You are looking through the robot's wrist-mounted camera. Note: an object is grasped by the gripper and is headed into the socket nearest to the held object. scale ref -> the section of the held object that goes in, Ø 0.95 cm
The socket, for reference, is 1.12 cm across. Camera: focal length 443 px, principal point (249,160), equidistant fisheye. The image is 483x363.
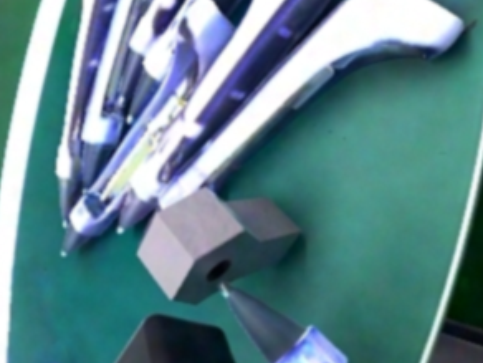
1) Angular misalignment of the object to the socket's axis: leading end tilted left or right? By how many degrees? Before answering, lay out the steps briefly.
Leading end at (219,282)
30 mm back along its center line: (284,340)
If it were straight, that would be at (275,347)
The difference has a component of 11.0 px right
At about 2.99 px/mm, that's 11.0 / 2.99 = 3.7 mm
Its rear end leans asin(3.7 / 30) = 7° that way, so its leading end points left
Answer: left, 7°
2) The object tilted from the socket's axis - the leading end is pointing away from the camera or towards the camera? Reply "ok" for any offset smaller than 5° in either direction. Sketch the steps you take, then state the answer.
If it were straight, the object would be seen about 70° from end-on
It's seen about 81° from end-on
Its rear end leans 81 - 70 = 11° away from the camera, so its leading end points towards the camera
Answer: towards
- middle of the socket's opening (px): (218,270)
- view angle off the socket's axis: 69°
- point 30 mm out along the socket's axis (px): (274,334)
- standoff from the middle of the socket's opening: 3.6 mm
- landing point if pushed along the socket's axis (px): (213,275)
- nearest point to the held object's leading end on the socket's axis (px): (224,278)
